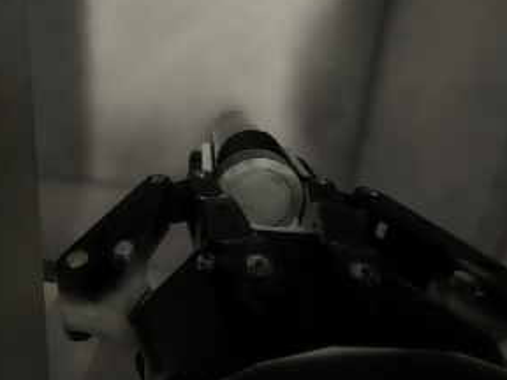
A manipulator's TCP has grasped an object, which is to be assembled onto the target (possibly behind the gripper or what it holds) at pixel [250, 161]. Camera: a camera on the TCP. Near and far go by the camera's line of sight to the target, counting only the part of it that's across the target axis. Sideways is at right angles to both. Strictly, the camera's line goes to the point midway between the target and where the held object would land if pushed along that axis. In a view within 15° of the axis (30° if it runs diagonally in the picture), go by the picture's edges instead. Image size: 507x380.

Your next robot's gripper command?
Swing the object's rear end 4.3° toward the viewer, pivoting on its leading end. Shift the object 4.4 mm to the right. Then guide it straight on.
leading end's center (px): (252, 187)
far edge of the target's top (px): (262, 190)
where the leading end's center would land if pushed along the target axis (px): (243, 164)
